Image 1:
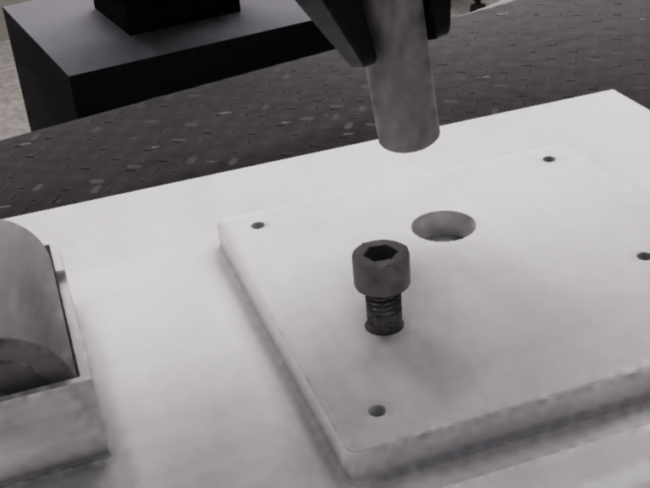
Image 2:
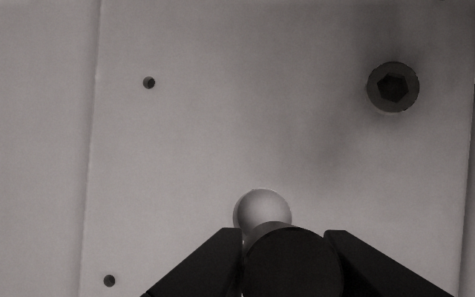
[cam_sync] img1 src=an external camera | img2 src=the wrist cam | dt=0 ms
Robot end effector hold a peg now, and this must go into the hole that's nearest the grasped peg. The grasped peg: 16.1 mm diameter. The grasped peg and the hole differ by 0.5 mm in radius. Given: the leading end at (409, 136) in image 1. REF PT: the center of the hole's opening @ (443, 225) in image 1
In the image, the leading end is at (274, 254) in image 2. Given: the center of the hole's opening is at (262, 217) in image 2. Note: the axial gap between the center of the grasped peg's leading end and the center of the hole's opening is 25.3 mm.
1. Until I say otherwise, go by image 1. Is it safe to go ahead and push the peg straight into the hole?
No. Tilt the peg's tail end 5° to the right and 9° further from the camera, pivoting on its leading end. Move the peg 8.1 mm to the right and 2.3 mm nearer to the camera. Then guide it straight in.
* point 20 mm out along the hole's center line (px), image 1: (441, 157)
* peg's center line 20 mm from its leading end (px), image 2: (280, 262)
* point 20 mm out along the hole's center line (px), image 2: (252, 227)
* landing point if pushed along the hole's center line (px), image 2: (283, 238)
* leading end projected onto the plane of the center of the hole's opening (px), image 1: (413, 222)
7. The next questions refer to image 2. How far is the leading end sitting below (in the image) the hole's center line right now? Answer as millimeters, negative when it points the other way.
5.8
